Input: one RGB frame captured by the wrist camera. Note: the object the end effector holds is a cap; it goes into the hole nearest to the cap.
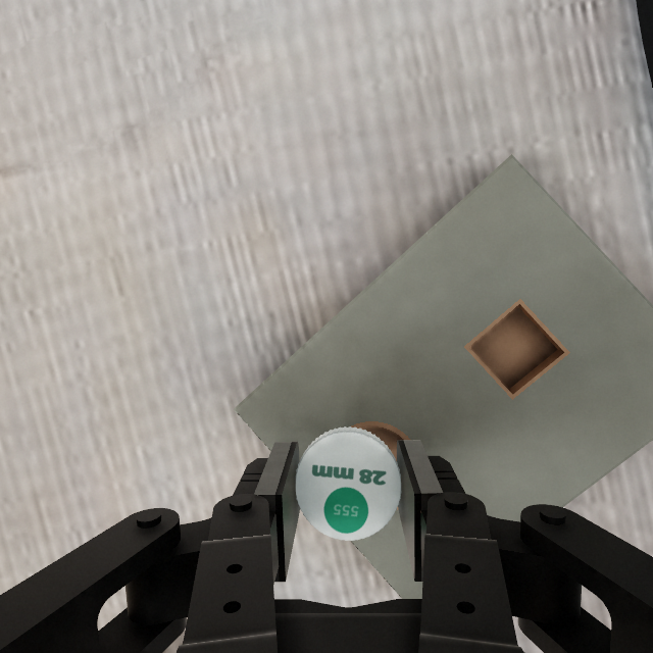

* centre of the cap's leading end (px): (348, 477)
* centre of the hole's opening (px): (373, 468)
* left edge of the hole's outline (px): (331, 458)
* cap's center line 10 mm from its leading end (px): (348, 482)
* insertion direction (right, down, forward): [0.15, -0.09, 0.99]
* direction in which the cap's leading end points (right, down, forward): [0.04, 0.16, 0.99]
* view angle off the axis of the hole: 20.8°
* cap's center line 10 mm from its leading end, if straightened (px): (344, 491)
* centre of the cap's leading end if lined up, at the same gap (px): (367, 506)
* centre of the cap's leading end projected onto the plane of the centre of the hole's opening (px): (357, 444)

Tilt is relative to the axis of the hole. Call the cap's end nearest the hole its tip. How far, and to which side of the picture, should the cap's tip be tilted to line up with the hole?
2.8° to the right

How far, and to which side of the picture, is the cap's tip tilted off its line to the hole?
2.8° to the left

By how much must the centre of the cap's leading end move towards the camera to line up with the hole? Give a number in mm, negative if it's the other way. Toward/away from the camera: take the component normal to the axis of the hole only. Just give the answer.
-7.4

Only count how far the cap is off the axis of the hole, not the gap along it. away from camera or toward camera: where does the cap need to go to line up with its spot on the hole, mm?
away from camera, 7.4 mm

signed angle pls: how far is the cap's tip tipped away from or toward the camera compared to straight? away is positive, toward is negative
+15.2°

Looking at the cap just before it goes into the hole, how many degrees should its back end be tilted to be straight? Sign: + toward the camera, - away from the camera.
-15.2°
